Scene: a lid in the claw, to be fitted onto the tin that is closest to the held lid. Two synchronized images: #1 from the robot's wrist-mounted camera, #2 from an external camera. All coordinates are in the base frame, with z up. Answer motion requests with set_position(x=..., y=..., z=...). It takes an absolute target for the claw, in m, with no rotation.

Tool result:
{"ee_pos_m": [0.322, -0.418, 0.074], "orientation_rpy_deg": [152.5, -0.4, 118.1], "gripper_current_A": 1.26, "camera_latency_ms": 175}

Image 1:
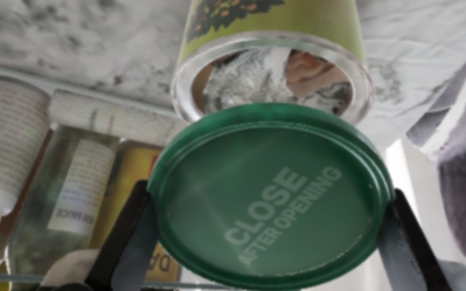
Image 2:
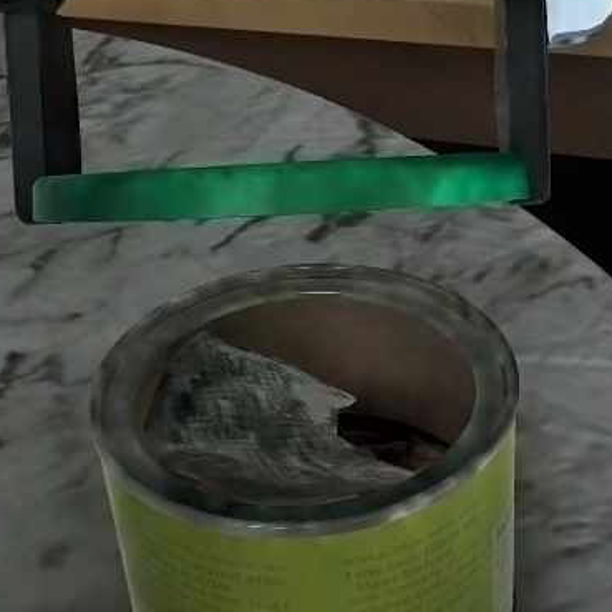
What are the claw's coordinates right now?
[0.322, -0.418, 0.074]
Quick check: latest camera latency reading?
175 ms
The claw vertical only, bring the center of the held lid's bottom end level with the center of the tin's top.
set_position(x=0.322, y=-0.418, z=0.034)
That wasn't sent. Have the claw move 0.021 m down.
set_position(x=0.322, y=-0.418, z=0.053)
